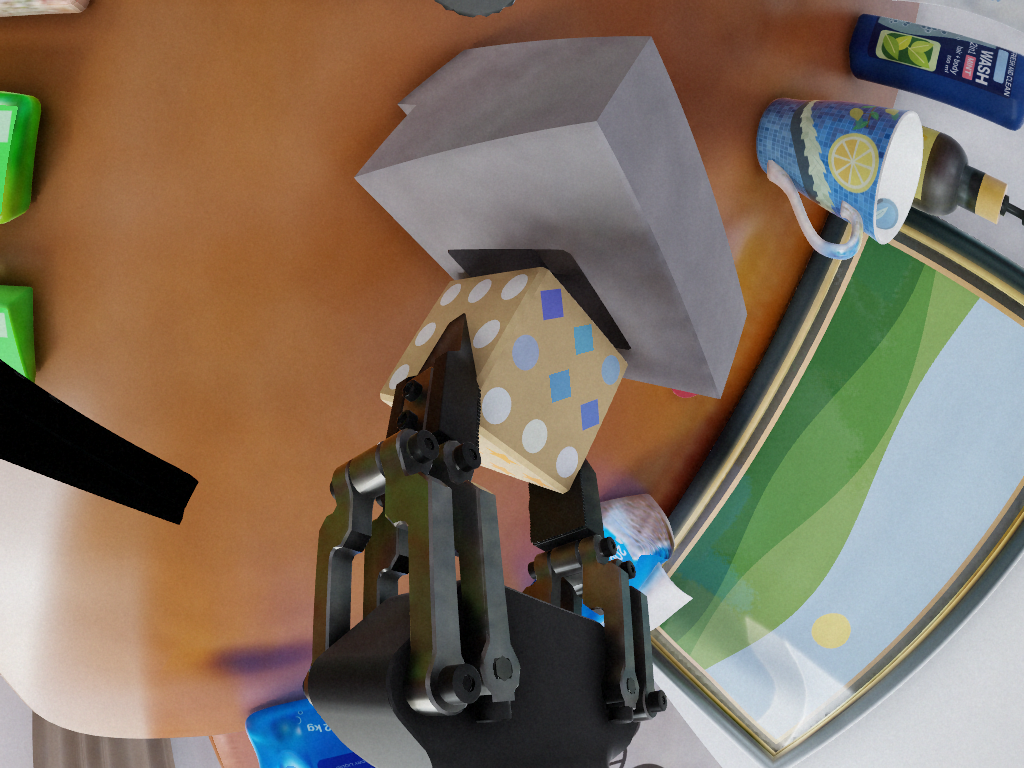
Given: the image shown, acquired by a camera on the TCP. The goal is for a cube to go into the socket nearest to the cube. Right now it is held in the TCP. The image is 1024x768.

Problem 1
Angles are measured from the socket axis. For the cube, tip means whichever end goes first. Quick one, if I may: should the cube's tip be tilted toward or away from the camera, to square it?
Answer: Toward
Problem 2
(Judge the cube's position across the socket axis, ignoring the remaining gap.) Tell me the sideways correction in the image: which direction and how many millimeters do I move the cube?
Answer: Left, 2.9 mm
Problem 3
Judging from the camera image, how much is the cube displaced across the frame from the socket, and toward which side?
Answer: 2.9 mm toward the right
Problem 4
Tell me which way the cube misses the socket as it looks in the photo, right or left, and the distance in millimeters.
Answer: Right, 2.9 millimeters
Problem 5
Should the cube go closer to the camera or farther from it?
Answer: Closer
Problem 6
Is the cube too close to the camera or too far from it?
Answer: Too far
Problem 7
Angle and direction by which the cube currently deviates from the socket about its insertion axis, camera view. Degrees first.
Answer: 10° counterclockwise
